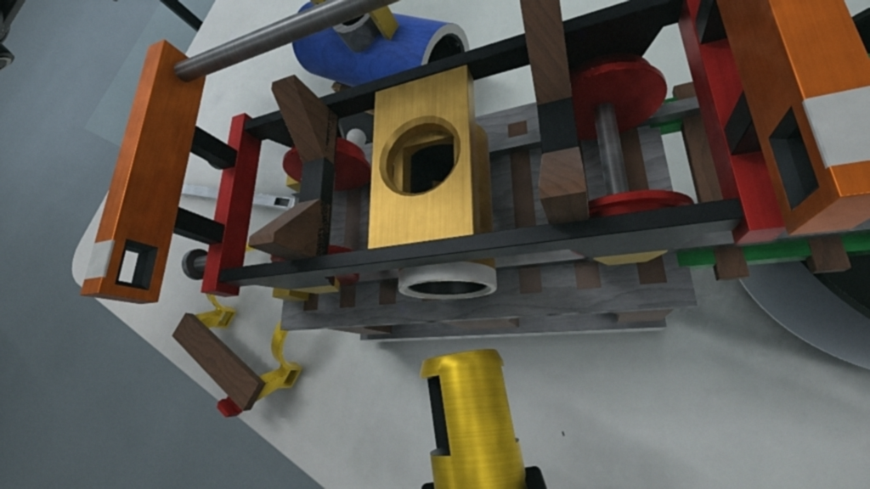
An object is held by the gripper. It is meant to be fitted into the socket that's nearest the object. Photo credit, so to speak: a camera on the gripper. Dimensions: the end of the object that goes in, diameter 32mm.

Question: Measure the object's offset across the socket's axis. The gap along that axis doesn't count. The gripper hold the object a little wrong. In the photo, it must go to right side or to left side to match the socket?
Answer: Left side

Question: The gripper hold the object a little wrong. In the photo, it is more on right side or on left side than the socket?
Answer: Right side

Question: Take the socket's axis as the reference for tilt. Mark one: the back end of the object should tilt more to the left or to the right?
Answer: left

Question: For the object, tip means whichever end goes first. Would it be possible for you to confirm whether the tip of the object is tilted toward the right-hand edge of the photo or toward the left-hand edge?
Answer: It is tilted toward the left-hand edge.

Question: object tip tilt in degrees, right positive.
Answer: -8

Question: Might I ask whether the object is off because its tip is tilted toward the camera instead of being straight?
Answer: No
